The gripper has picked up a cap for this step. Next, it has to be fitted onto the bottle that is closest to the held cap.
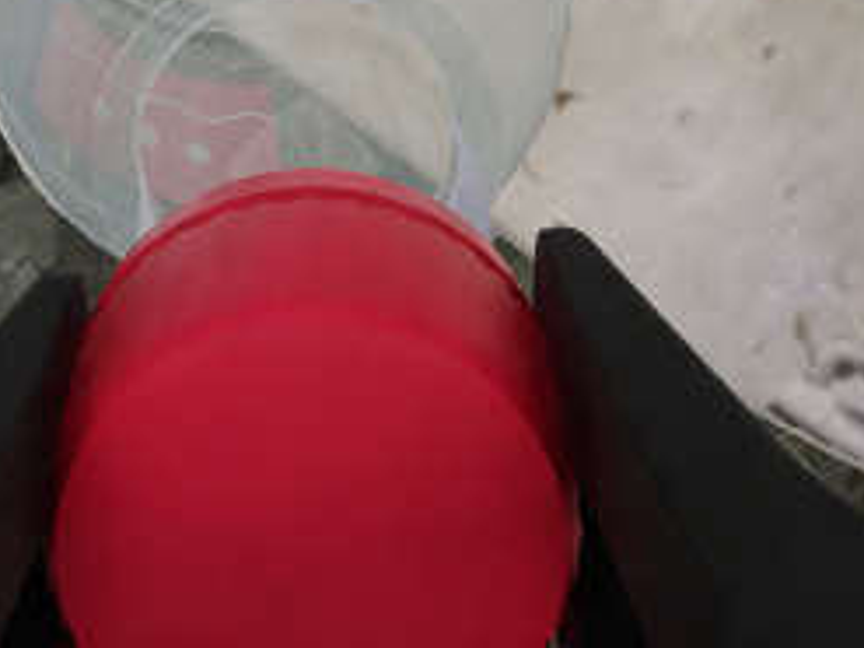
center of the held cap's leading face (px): x=313, y=386
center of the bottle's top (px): x=315, y=248
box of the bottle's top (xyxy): [138, 79, 492, 409]
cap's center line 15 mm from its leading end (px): x=311, y=526
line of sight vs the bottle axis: 27 degrees

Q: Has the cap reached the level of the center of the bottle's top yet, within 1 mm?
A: no
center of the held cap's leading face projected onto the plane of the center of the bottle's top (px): x=307, y=347
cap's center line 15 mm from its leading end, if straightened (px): x=332, y=527

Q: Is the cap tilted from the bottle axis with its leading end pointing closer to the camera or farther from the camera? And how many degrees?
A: farther, 1 degree

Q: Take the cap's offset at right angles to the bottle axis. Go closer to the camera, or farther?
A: Closer.

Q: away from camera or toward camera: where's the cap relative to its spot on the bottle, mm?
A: away from camera, 7.4 mm
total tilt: 5 degrees
